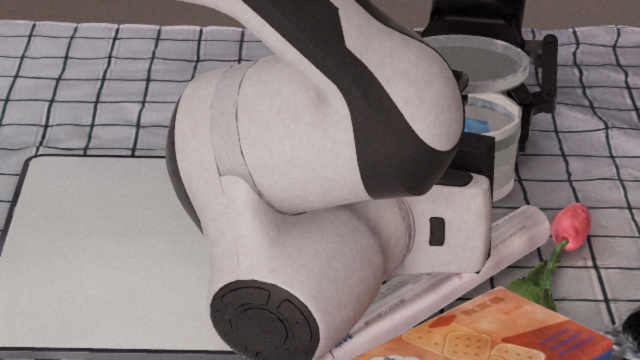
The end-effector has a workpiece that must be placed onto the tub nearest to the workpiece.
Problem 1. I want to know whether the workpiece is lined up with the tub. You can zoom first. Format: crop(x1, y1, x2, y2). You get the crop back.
crop(340, 0, 560, 220)
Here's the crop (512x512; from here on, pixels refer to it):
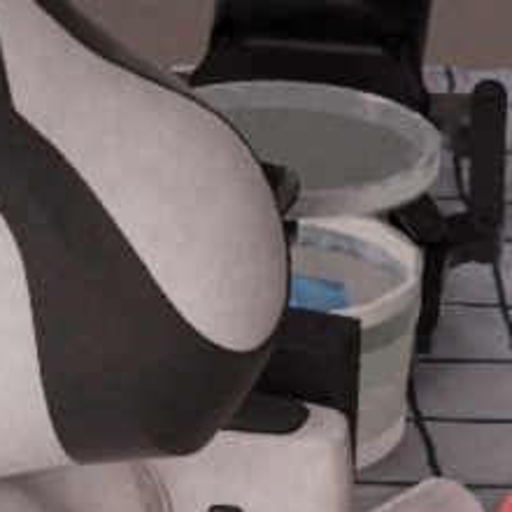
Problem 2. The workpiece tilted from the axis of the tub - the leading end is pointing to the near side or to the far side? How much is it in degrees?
near side, 1°
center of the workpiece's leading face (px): (280,163)
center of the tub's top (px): (274,257)
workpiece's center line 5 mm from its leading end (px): (281,149)
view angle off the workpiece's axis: 68°
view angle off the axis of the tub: 66°
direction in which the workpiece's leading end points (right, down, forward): [-0.01, 0.91, 0.42]
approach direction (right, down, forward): [-0.02, 0.90, 0.44]
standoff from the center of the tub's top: 33.9 mm
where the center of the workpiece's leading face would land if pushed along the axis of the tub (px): (275,259)
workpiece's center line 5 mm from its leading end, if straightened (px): (281,149)
